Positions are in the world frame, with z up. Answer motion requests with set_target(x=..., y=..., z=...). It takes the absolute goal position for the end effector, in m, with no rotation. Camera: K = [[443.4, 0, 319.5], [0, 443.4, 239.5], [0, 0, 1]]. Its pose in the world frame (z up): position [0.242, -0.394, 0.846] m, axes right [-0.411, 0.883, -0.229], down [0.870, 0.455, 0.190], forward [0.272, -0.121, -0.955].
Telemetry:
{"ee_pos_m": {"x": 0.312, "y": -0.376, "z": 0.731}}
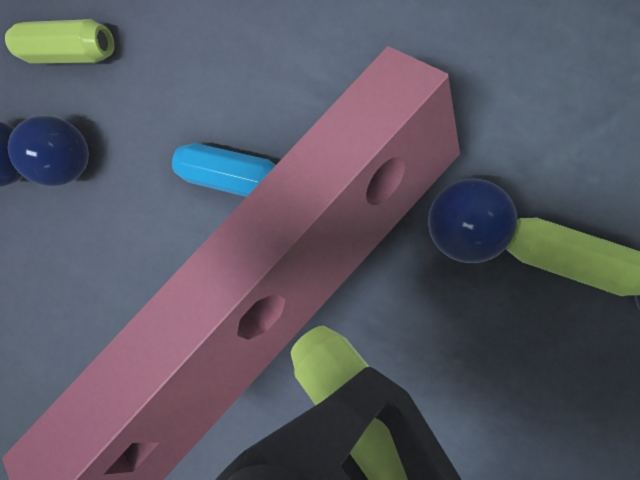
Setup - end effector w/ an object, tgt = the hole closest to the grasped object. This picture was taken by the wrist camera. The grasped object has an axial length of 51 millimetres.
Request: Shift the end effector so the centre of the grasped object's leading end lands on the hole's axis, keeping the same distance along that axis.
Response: set_target(x=0.320, y=-0.376, z=0.730)

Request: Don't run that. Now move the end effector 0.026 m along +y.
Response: set_target(x=0.312, y=-0.350, z=0.731)
